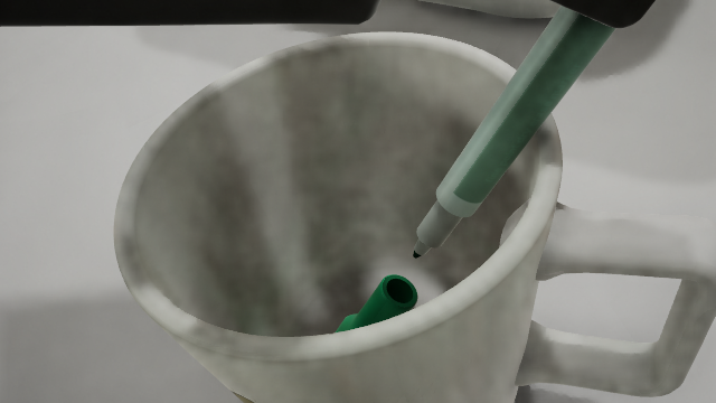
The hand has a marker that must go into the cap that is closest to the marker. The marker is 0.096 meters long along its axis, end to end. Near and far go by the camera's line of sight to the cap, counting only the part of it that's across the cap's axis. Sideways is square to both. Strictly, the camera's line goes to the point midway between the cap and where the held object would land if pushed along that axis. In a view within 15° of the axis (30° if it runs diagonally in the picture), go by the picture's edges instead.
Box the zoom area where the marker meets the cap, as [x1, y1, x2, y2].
[330, 170, 490, 330]
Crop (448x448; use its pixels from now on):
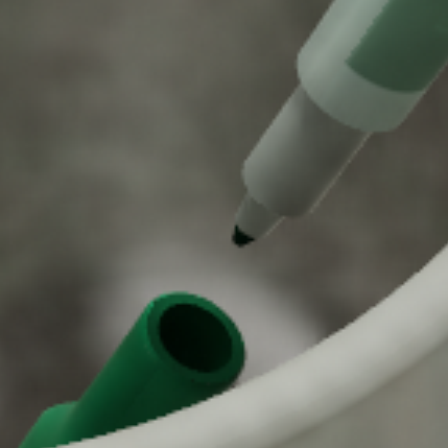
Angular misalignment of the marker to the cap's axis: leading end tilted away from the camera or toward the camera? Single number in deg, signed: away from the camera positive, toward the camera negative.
-1
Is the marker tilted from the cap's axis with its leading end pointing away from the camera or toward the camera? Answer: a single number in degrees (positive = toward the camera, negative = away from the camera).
1
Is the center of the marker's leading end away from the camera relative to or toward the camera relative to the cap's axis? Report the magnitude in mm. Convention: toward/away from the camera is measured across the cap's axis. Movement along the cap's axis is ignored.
away, 5 mm
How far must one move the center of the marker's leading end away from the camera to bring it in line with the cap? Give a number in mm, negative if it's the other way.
-5
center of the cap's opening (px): (195, 337)
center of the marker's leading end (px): (236, 244)
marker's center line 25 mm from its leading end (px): (373, 55)
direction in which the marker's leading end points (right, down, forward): [-0.37, 0.65, 0.66]
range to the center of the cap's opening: 16.8 cm
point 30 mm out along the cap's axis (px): (354, 125)
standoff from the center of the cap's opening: 7 mm
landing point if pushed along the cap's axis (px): (201, 291)
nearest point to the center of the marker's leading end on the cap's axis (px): (230, 290)
